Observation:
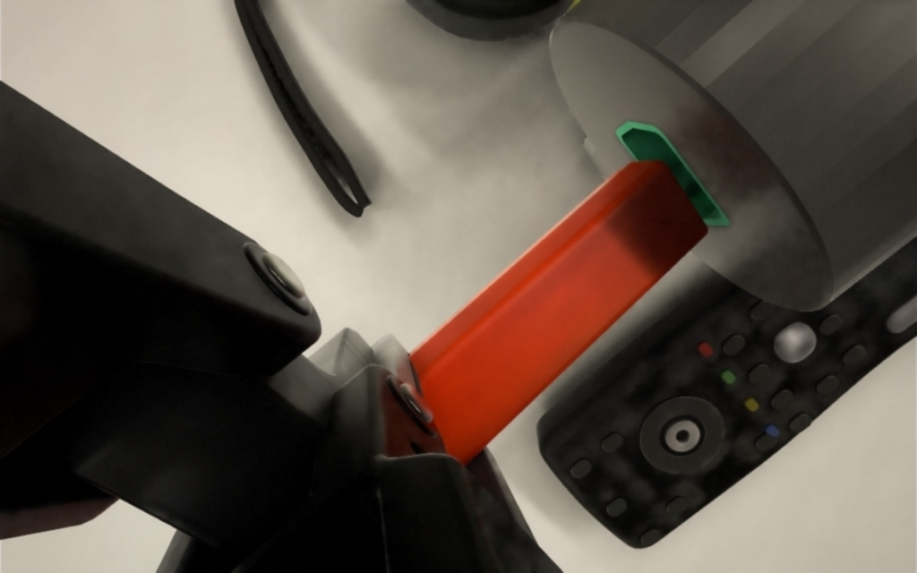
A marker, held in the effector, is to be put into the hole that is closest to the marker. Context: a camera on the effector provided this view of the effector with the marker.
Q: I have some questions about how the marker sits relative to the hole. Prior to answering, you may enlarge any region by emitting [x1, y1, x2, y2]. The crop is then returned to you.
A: [320, 43, 850, 573]
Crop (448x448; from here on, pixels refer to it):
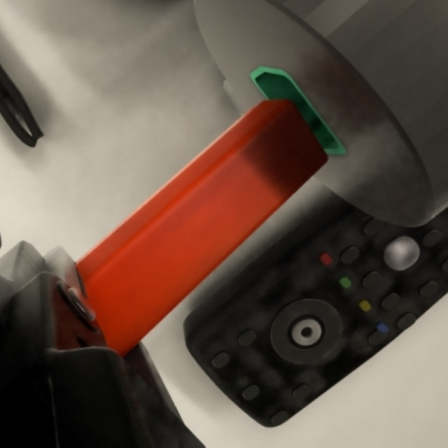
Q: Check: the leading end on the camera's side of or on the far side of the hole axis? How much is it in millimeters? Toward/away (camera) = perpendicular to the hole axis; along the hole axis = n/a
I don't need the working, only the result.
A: 0.5 mm to the camera's side
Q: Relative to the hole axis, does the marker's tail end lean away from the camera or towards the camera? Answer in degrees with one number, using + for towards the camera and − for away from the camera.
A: +19
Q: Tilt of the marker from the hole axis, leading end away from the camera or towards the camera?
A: Away
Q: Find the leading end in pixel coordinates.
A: (286, 133)
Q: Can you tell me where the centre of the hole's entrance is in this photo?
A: (294, 111)
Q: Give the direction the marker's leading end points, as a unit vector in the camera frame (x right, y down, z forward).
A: [0.74, -0.64, 0.19]
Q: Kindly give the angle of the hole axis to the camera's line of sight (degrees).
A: 74
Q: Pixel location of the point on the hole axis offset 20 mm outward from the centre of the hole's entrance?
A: (229, 166)
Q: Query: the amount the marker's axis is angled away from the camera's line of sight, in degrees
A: 57
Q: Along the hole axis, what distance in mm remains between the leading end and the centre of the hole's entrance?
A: 4.9 mm
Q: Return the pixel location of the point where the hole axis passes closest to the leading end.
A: (278, 125)
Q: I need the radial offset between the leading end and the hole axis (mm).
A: 3.0
